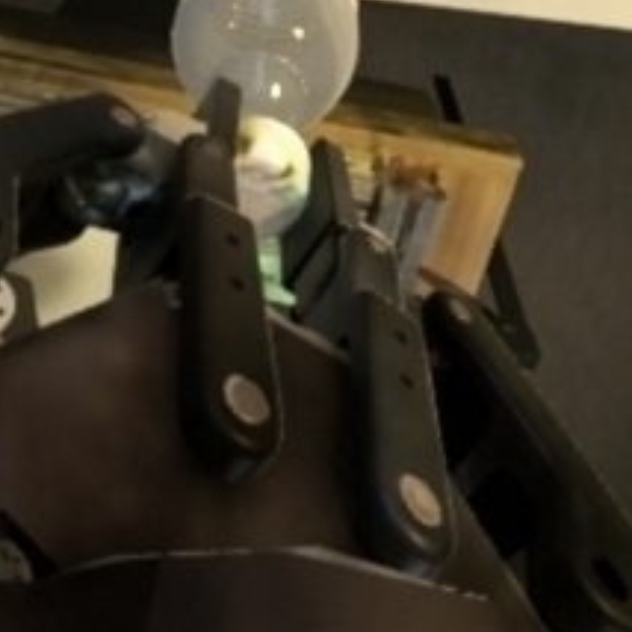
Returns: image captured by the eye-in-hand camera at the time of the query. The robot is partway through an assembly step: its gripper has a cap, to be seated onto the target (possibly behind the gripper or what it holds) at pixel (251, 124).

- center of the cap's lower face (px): (255, 162)
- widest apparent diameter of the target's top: 87 px
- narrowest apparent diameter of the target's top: 72 px
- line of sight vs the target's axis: 35 deg
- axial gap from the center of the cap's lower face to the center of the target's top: 18.9 mm
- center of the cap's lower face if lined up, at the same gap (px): (244, 167)
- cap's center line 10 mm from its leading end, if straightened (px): (251, 188)
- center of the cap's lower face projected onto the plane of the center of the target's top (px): (261, 118)
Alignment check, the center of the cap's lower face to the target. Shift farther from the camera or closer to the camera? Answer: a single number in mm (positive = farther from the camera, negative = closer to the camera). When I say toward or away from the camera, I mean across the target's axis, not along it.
2.3
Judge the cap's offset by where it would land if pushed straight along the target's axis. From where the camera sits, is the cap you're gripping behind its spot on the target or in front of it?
In front
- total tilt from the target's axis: 1 deg
